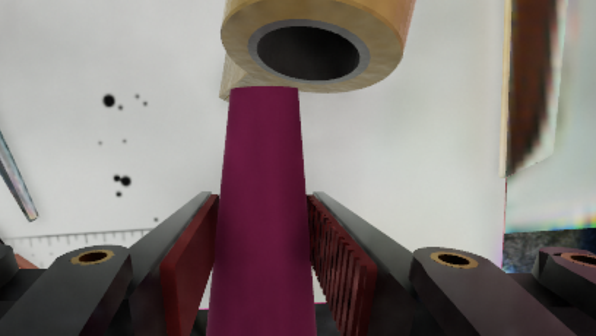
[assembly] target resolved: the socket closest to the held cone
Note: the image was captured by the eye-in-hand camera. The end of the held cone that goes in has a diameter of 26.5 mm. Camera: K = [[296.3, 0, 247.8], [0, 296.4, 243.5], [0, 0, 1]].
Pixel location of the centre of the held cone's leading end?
[263, 89]
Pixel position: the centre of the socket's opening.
[306, 57]
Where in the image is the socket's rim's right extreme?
[357, 66]
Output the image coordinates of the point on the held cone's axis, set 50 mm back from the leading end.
[263, 236]
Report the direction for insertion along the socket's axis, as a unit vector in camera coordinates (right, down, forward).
[0.18, -0.97, -0.14]
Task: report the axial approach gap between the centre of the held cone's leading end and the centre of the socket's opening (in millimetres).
9.5 mm
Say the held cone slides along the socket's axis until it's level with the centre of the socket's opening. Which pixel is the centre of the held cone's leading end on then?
[269, 57]
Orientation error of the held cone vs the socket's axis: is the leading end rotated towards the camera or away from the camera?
towards
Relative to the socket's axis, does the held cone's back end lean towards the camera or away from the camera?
away
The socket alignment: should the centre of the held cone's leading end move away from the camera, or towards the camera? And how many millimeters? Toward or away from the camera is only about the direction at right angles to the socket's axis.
towards, 3.7 mm
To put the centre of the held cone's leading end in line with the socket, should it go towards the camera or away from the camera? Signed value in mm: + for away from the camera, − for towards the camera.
-3.7
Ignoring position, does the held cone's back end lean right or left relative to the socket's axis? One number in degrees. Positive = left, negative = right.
-10
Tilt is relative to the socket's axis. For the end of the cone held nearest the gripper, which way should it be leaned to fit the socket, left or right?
left
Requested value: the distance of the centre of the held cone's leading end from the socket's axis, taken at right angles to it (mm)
11.8 mm
